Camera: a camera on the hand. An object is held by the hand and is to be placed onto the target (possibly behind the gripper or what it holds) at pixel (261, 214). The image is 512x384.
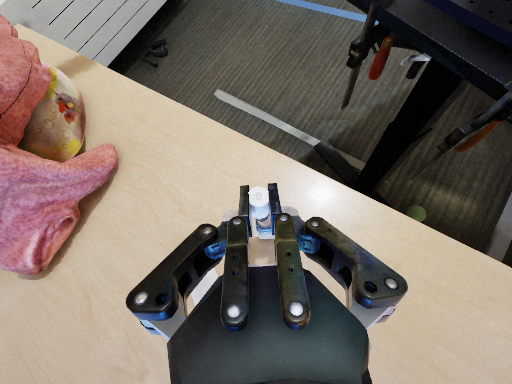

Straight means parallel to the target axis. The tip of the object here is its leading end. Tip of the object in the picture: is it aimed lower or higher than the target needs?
lower

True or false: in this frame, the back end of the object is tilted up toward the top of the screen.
True

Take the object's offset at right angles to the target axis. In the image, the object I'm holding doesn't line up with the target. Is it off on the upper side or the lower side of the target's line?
upper

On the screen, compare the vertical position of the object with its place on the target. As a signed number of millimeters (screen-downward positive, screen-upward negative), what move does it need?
+4 mm

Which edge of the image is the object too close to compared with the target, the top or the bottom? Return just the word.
top

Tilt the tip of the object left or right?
Right

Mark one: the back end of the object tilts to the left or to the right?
right
